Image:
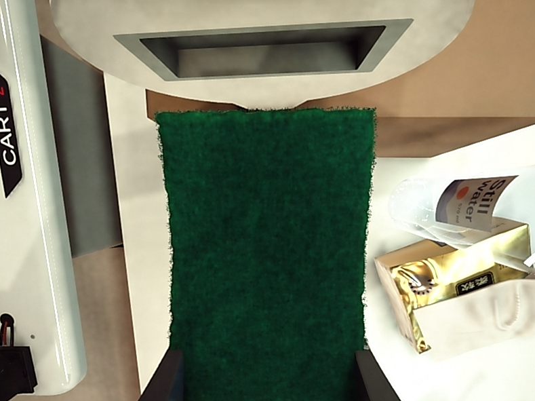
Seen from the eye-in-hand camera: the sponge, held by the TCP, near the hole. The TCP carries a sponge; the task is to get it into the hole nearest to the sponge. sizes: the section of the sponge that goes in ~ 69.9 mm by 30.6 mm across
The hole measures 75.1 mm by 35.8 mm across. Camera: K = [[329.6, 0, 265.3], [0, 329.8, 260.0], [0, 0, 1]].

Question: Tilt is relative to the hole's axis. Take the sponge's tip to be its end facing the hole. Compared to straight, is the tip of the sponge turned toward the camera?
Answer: No

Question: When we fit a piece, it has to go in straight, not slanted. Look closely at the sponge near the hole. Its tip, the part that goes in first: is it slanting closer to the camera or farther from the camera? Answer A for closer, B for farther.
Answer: B

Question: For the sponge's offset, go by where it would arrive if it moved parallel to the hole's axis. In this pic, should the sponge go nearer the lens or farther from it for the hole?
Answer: Farther

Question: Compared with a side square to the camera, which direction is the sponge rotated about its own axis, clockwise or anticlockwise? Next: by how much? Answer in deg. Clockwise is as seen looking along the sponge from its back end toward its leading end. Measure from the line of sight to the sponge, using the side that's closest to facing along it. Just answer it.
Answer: anticlockwise, 1.7 degrees

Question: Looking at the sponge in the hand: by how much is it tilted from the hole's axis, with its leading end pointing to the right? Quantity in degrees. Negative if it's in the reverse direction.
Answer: 0.8

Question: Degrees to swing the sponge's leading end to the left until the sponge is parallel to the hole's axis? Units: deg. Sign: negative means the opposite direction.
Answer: 0.8

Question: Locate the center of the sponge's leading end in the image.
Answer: (265, 119)

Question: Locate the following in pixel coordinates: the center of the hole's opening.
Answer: (263, 56)

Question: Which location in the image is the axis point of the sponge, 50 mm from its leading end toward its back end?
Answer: (266, 260)

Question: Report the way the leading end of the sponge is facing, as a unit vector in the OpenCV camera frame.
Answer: [-0.01, -0.99, -0.14]

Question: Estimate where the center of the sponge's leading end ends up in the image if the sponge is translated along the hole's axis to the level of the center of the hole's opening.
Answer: (263, 49)

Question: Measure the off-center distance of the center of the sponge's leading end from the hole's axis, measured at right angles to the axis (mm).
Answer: 5.4 mm
